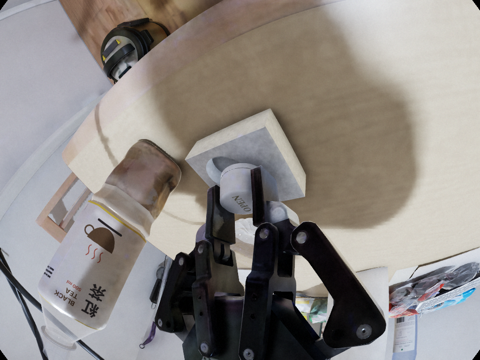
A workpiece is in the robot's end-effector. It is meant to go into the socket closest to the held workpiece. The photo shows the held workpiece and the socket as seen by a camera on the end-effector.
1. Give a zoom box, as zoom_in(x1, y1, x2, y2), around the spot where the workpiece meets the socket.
zoom_in(140, 90, 300, 250)
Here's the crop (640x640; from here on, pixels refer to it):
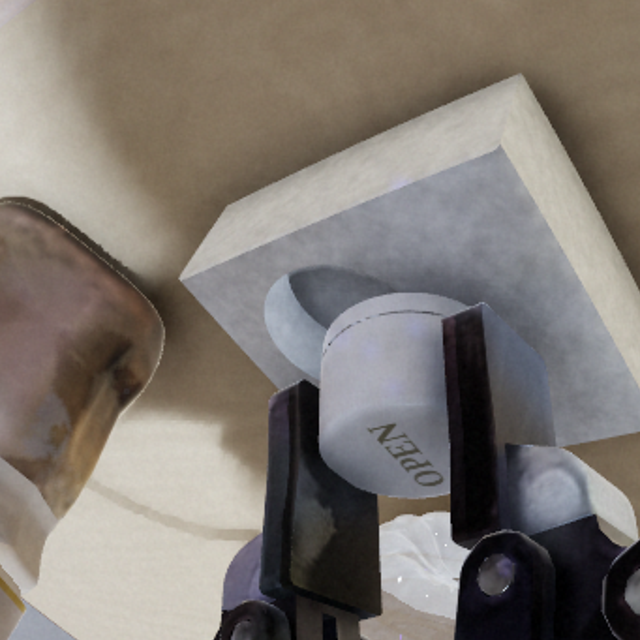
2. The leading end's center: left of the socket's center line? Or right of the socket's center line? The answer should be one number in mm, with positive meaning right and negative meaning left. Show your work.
Leading end at (411, 352), socket at (344, 332)
Gap along the axis ≈ 4.0 mm
Pushed straight in, it lands at (416, 337)
Its miss has a component of 69.1 px right
Scale that way ≈ 5.52 px/mm
Offset = 69.1 / 5.52 = 12.5 mm
=> 12.5
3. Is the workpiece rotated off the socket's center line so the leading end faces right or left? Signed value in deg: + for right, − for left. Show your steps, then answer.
Leading end at (411, 352)
20 mm back along its center line: (409, 450)
If it were straight, that would be at (381, 441)
The difference has a component of 29.4 px right
At about 6.22 px/mm, that's 29.4 / 6.22 = 4.7 mm
Its back end leans asin(4.7 / 20) = 14° that way, so its leading end points left
=> -14
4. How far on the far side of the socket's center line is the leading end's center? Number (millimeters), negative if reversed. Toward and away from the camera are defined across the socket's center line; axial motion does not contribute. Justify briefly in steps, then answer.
Leading end at (411, 352), socket at (344, 332)
Gap along the axis ≈ 4.0 mm
Pushed straight in, it lands at (416, 337)
Its miss has a component of 21.8 px towards the camera
Scale that way ≈ 3.72 px/mm
Offset = 21.8 / 3.72 = 5.9 mm
=> -5.9
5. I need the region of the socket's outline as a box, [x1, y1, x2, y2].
[264, 265, 428, 391]
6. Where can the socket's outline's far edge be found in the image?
(327, 383)
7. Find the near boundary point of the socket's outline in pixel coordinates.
(364, 272)
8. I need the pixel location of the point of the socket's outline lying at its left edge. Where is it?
(264, 301)
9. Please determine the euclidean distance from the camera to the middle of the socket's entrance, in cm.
14.9 cm
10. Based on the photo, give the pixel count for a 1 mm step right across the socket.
5.4
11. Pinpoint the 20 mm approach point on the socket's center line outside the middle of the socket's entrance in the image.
(309, 414)
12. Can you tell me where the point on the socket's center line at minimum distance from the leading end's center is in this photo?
(337, 347)
